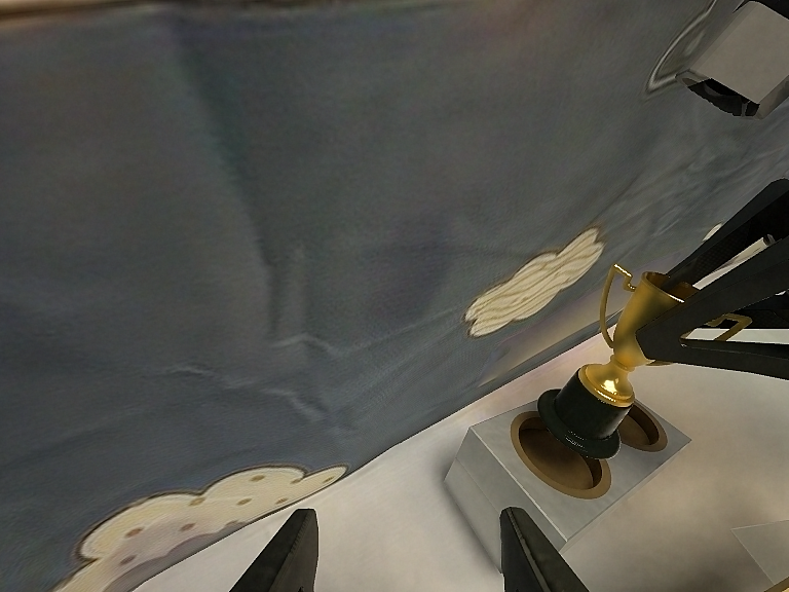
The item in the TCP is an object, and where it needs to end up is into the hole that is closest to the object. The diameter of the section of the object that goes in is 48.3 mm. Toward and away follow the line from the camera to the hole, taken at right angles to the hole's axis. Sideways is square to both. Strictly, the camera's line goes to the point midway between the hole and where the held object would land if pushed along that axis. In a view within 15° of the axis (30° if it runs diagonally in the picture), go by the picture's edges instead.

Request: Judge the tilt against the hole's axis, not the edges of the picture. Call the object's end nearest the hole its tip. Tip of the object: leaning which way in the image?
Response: Left
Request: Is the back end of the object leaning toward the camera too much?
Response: Yes
